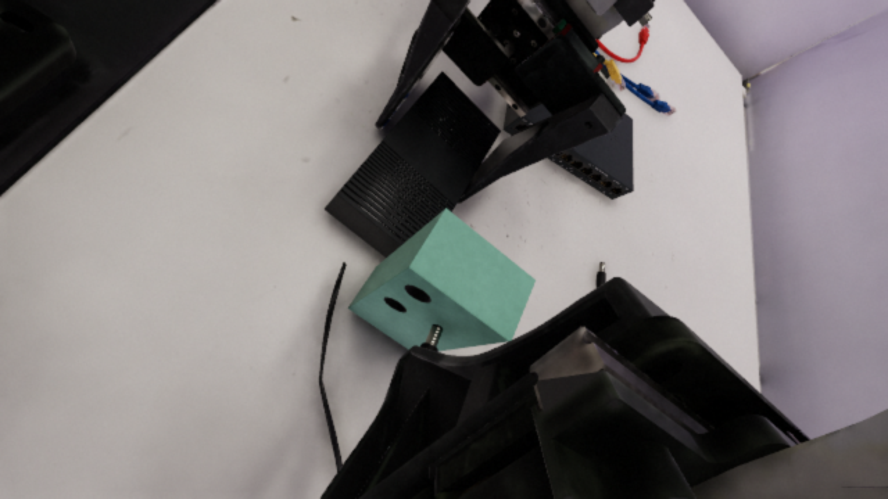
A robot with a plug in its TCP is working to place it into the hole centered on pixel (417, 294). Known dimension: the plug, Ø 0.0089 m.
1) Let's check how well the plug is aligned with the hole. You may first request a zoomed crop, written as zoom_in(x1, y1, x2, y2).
zoom_in(360, 260, 500, 400)
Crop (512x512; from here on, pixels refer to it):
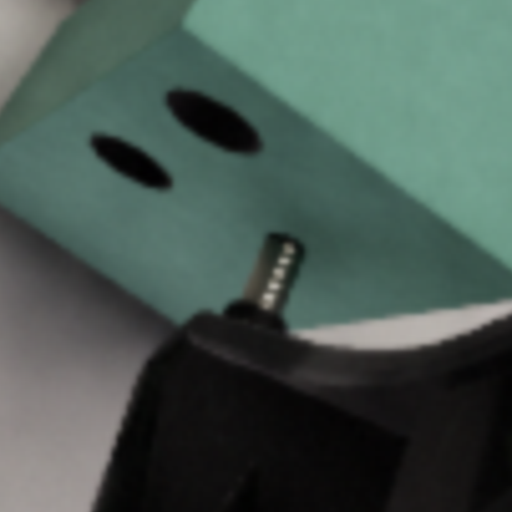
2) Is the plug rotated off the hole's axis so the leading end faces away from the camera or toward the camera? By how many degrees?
Away, 3°
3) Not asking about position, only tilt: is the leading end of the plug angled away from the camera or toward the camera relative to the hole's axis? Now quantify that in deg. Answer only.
Away, 3°
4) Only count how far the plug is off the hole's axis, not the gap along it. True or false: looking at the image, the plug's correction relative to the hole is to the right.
False
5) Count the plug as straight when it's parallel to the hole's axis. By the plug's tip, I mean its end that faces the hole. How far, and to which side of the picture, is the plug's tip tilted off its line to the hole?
6° to the left
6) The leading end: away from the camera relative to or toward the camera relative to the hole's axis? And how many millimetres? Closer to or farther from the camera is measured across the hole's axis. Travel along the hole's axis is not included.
Away, 15.4 mm
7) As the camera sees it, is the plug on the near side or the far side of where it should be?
the far side
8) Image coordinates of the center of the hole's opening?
(213, 122)
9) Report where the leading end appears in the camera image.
(286, 242)
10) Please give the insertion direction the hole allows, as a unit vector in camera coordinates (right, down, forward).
[0.44, -0.75, 0.50]
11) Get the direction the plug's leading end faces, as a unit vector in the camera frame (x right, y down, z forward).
[0.34, -0.77, 0.54]
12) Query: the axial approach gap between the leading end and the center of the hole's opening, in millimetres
3.1 mm
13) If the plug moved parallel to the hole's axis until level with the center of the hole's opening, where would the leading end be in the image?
(297, 221)
